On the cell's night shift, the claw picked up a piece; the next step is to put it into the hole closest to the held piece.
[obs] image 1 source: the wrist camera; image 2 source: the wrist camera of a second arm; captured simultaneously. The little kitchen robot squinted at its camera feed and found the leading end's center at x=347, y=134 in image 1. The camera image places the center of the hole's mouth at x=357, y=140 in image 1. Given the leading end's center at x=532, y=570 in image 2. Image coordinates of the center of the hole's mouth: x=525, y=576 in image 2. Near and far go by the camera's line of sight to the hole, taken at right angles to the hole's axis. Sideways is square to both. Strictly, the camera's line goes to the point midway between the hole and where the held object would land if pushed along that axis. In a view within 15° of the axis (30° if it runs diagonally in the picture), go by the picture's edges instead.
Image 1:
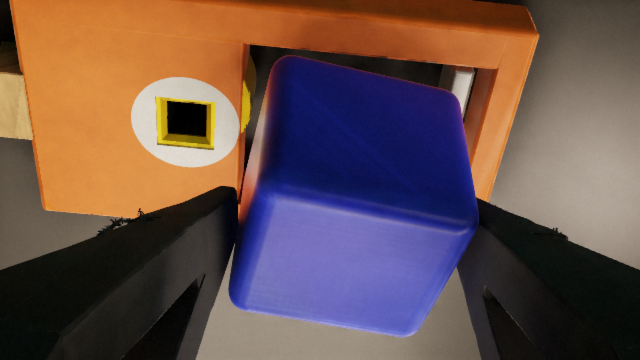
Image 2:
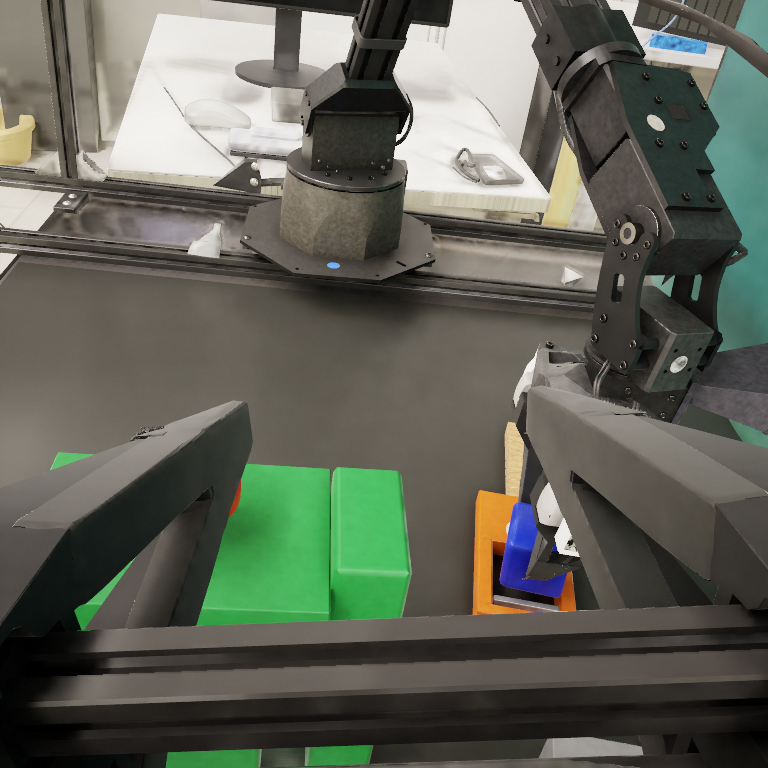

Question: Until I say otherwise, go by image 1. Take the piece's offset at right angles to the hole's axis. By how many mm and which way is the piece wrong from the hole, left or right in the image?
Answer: 2.3 mm left
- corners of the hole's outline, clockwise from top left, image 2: x=492, y=539, x=556, y=551, x=562, y=616, x=491, y=604
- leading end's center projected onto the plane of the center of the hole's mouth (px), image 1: x=347, y=125
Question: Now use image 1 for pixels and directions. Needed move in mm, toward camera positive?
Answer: -4.2 mm
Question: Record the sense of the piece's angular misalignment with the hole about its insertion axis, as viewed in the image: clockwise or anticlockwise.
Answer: clockwise
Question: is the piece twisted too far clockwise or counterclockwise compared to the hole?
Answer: clockwise
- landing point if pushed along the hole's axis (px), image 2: x=531, y=574
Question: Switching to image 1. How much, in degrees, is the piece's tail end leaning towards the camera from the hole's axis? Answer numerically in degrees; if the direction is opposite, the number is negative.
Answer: -6
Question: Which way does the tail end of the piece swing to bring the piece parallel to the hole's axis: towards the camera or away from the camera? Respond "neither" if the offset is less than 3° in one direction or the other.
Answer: towards
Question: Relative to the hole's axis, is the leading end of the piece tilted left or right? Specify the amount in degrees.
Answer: 0°
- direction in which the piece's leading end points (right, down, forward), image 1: [0.03, -0.69, 0.72]
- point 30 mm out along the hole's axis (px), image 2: x=536, y=544
